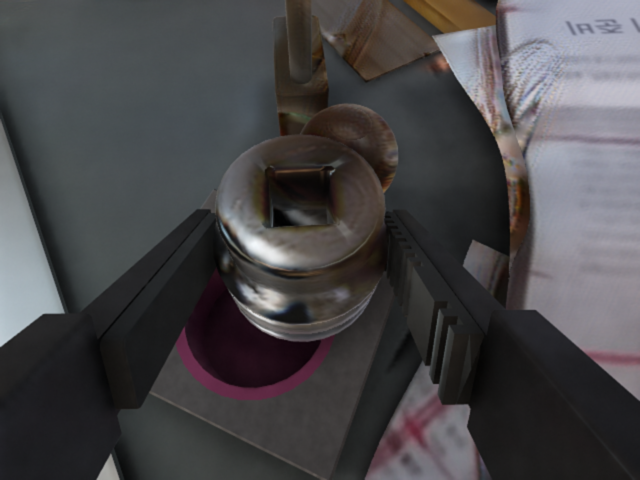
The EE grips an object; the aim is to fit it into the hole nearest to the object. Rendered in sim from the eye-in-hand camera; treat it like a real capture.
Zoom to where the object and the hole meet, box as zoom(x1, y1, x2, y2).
zoom(120, 110, 460, 450)
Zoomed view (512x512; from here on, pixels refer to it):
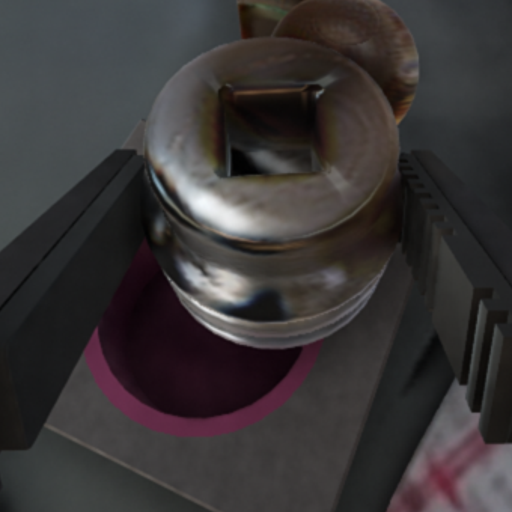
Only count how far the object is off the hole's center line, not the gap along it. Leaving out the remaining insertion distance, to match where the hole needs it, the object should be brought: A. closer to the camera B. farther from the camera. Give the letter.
A
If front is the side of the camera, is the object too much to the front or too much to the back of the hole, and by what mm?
Too much to the back, 5.0 mm.
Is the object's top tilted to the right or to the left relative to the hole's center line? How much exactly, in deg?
1 degree right
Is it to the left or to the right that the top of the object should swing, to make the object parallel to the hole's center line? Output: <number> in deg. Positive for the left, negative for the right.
1
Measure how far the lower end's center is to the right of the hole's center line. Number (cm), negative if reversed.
1.67
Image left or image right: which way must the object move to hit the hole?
Image left
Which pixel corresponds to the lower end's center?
(275, 238)
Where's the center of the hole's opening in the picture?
(205, 303)
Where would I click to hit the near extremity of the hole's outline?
(229, 413)
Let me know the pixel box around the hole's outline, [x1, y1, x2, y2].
[97, 208, 311, 417]
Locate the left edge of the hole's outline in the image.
(97, 333)
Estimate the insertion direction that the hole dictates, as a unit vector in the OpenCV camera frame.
[-0.02, 0.45, 0.89]
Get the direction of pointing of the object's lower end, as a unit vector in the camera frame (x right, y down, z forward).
[-0.03, 0.46, 0.89]
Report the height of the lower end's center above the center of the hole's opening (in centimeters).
1.29
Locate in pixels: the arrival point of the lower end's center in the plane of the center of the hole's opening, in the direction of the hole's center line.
(276, 261)
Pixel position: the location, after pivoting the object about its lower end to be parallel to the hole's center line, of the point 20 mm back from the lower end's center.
(272, 192)
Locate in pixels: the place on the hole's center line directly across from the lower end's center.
(196, 284)
